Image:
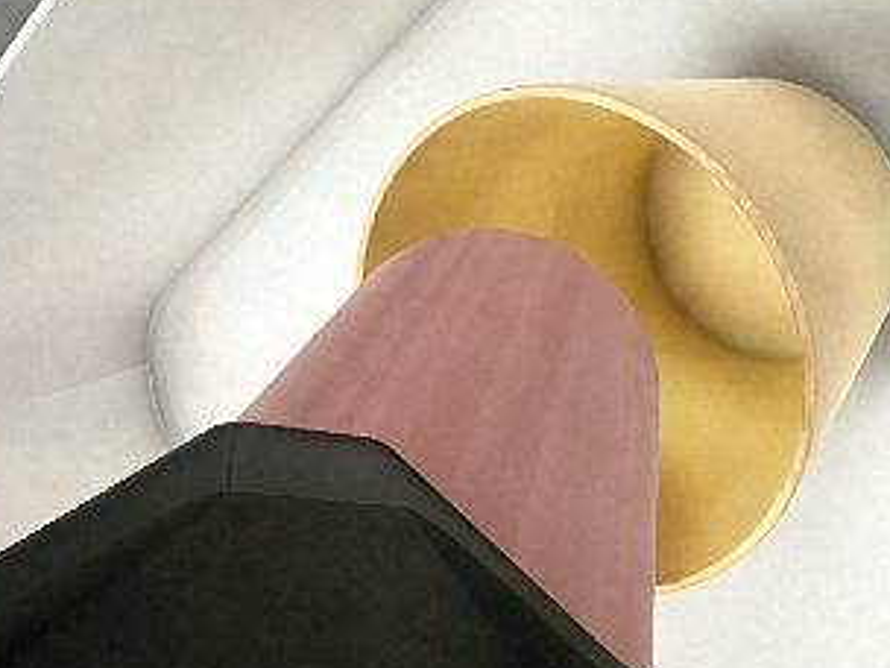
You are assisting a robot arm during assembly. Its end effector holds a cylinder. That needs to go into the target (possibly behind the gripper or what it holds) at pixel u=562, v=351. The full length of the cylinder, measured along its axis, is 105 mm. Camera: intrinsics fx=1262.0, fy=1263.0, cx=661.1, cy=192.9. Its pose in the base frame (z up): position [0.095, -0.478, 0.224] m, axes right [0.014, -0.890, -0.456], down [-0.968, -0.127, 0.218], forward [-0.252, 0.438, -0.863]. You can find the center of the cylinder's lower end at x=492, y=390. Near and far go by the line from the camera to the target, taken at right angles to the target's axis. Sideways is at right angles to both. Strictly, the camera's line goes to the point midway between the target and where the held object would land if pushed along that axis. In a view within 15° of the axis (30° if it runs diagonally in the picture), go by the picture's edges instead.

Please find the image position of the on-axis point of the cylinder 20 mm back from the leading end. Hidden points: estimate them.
x=468, y=450
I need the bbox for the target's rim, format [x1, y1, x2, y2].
[361, 99, 802, 588]
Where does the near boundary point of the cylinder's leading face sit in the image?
x=623, y=290
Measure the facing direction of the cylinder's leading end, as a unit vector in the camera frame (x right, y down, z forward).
[0.01, -0.19, 0.98]
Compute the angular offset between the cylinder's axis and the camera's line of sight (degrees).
21
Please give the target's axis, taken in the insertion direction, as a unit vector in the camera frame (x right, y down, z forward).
[0.46, -0.22, 0.86]
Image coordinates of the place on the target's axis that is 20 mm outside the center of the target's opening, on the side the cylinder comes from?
x=481, y=401
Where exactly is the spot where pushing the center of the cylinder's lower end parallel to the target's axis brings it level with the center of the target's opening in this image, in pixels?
x=561, y=348
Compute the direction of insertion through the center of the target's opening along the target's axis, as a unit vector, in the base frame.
[0.00, 0.00, -1.00]
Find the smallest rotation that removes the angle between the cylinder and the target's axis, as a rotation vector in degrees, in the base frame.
[-27, -4, 0]
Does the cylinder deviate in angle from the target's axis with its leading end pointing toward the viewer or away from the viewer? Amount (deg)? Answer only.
24° away
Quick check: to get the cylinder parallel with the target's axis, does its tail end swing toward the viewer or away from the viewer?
away
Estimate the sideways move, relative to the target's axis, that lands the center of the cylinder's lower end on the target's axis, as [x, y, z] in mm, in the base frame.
[-0.4, -0.2, 0.0]
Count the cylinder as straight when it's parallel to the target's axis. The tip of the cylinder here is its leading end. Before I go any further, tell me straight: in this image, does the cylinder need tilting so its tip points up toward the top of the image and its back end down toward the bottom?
No
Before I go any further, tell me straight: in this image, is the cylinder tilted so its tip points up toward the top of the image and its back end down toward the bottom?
Yes
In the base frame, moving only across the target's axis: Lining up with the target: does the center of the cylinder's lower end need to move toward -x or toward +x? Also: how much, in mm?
0.4 mm -x
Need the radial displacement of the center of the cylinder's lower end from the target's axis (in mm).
0.4
